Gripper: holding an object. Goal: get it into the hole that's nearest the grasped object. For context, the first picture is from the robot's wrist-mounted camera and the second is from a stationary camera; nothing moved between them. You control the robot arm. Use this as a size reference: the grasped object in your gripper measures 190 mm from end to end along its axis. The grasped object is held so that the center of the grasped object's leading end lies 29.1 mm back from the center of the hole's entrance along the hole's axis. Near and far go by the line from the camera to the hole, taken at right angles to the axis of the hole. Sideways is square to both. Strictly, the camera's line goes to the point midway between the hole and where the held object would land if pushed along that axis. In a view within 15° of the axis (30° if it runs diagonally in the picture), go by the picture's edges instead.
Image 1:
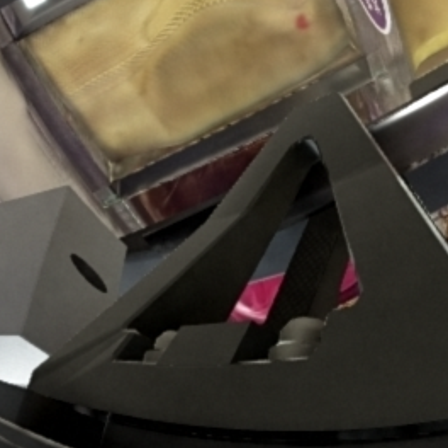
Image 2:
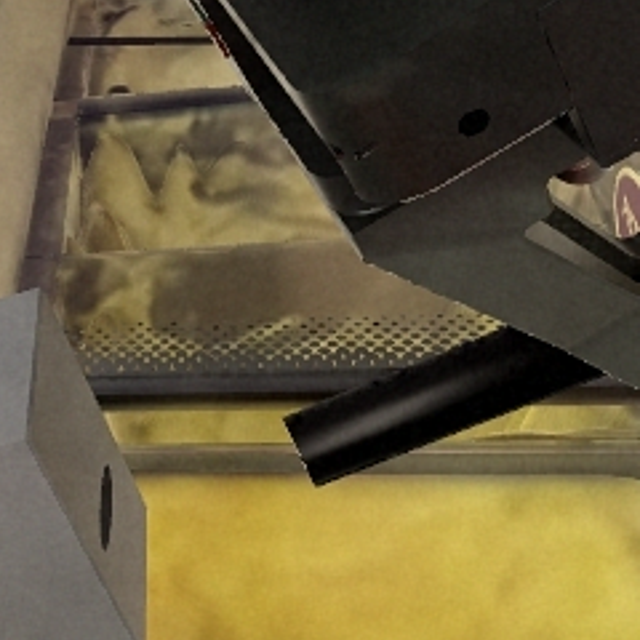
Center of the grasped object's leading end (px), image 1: (164, 252)
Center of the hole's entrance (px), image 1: (89, 274)
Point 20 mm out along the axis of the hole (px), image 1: (143, 265)
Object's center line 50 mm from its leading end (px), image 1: (326, 181)
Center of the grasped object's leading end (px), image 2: (298, 451)
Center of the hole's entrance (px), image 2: (106, 506)
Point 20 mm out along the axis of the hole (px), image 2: (236, 480)
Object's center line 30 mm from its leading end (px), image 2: (509, 367)
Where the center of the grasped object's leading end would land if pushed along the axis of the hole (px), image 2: (106, 491)
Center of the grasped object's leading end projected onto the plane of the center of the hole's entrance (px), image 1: (82, 267)
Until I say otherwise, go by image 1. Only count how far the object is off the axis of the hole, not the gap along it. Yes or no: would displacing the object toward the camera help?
No
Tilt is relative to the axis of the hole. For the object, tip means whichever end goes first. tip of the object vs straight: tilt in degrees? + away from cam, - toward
+12°
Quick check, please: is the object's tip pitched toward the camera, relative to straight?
No
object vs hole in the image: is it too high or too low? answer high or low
high
